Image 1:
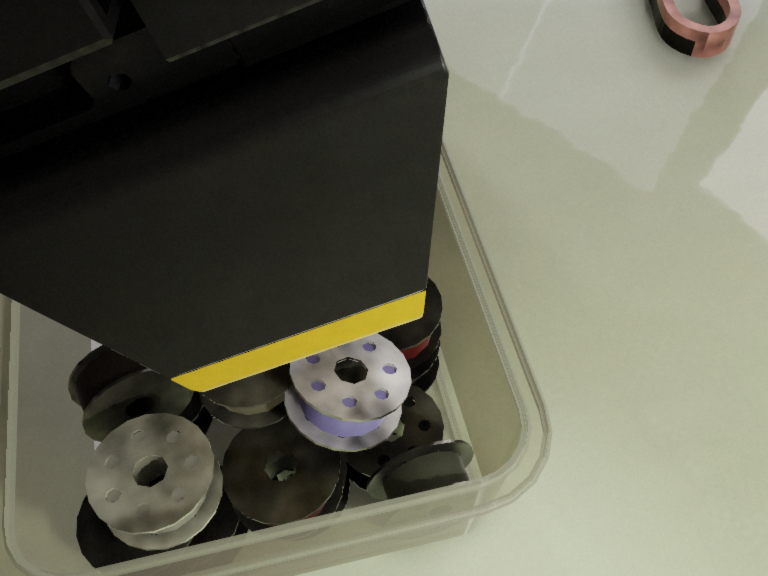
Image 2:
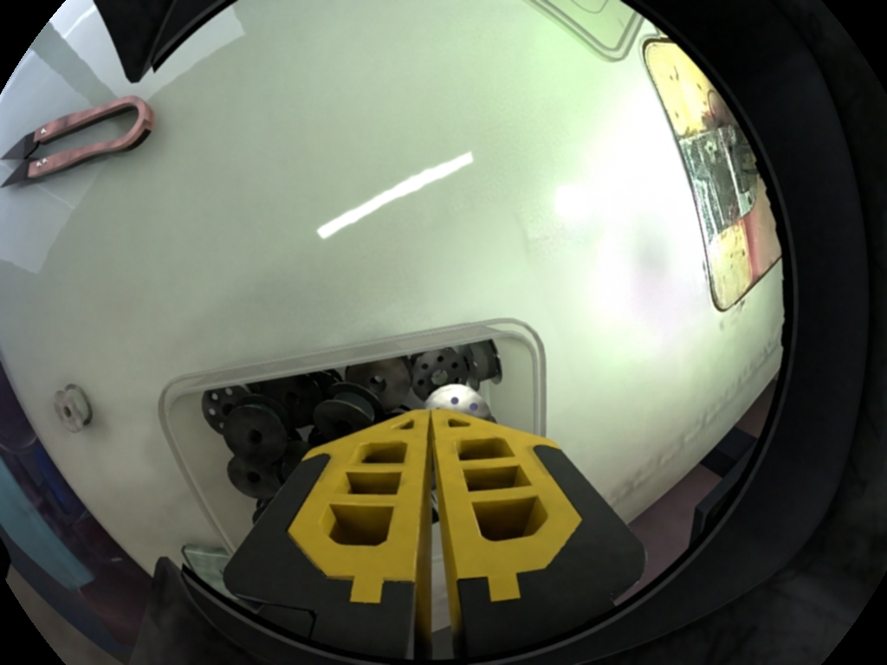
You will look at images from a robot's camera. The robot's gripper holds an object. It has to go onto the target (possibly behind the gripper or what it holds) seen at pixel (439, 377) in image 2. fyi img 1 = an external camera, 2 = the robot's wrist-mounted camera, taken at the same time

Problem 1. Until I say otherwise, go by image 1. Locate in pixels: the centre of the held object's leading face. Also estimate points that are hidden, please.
(343, 402)
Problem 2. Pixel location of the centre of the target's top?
(389, 427)
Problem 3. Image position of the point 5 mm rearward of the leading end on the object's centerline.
(347, 384)
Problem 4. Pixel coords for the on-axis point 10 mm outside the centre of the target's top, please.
(388, 403)
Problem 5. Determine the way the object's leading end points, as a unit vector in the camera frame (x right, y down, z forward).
[-0.19, 0.72, 0.67]
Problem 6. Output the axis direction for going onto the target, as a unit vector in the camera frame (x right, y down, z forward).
[0.03, 0.58, 0.82]
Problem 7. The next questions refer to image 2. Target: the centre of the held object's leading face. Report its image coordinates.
(454, 416)
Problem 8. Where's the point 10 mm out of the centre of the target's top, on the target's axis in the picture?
(447, 388)
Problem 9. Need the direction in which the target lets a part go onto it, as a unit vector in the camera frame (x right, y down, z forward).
[-0.25, -0.22, 0.94]
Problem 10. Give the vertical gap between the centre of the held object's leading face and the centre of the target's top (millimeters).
14.7 mm
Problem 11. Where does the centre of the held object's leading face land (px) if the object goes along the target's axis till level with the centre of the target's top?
(443, 398)
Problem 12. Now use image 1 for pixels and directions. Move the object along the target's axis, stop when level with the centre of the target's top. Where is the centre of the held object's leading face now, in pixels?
(348, 438)
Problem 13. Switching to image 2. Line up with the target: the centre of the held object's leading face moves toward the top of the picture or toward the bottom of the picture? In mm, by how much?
Up, 8.1 mm
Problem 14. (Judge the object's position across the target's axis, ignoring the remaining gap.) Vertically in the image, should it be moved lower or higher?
Higher
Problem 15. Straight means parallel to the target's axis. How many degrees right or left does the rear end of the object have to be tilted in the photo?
10° right.
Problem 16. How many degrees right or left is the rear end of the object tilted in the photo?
10° left.
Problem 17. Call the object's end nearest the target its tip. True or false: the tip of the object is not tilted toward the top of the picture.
True
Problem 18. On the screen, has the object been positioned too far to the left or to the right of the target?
It has been positioned too far to the right.
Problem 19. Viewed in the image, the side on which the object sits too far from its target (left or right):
Right
